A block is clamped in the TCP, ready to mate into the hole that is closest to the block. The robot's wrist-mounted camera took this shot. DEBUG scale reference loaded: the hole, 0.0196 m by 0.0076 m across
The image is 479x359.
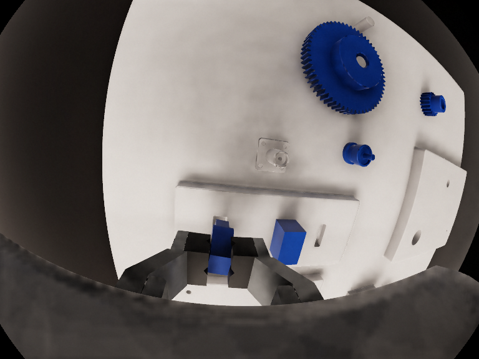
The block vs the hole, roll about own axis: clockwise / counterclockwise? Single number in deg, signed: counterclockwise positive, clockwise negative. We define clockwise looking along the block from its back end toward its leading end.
-7

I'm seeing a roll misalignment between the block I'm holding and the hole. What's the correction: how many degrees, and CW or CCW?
7° CCW

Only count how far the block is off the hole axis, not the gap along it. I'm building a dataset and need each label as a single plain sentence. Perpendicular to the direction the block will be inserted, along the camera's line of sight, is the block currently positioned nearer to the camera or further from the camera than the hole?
It is positioned nearer to the camera.

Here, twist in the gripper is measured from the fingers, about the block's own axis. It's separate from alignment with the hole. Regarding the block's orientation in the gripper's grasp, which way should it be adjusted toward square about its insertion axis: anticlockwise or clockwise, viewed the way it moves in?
Anticlockwise

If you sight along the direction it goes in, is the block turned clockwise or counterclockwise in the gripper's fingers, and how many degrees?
Clockwise, 6 degrees

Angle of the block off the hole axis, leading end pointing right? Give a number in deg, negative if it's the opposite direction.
0

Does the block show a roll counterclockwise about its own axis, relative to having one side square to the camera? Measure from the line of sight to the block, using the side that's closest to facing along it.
No
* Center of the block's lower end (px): (218, 235)
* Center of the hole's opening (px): (218, 232)
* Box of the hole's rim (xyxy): [210, 215, 227, 247]
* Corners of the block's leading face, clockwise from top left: (216, 218), (228, 221), (221, 250), (209, 247)
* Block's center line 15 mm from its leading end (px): (218, 251)
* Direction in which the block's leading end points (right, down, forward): [-0.10, -0.23, 0.97]
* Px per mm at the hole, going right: 1.8
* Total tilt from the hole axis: 0°
